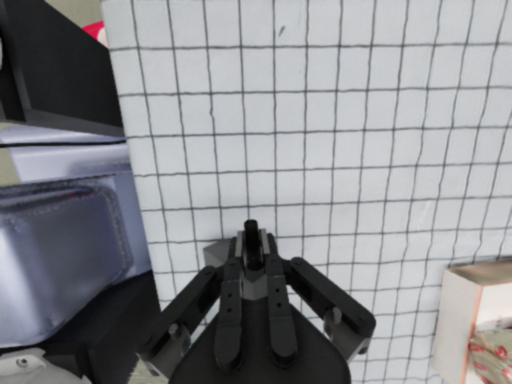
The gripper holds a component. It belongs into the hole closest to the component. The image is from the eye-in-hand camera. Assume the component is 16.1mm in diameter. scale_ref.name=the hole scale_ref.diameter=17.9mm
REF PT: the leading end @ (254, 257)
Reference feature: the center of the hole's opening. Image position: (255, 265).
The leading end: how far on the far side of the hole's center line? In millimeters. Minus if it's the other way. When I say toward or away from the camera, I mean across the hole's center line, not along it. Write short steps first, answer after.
Leading end at (254, 257), hole at (255, 265)
Gap along the axis ≈ 5.1 mm
Pushed straight in, it lands at (254, 261)
Its miss has a component of 3.8 px to the far side
Scale that way ≈ 0.56 px/mm
Offset = 3.8 / 0.56 = 6.8 mm
Answer: 6.8
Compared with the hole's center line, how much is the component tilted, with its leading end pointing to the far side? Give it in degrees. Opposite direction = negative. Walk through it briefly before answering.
If it were straight, the component would be seen about 58° from end-on
It's seen about 48° from end-on
Its tail end leans 58 - 48 = 10° to the near side, so its leading end points to the far side
Answer: 10
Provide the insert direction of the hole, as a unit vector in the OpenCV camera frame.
[0.08, 0.97, 0.21]
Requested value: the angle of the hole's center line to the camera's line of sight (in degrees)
56°
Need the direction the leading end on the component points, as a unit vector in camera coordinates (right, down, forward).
[0.08, 0.92, 0.38]
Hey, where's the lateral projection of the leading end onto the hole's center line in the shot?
(254, 261)
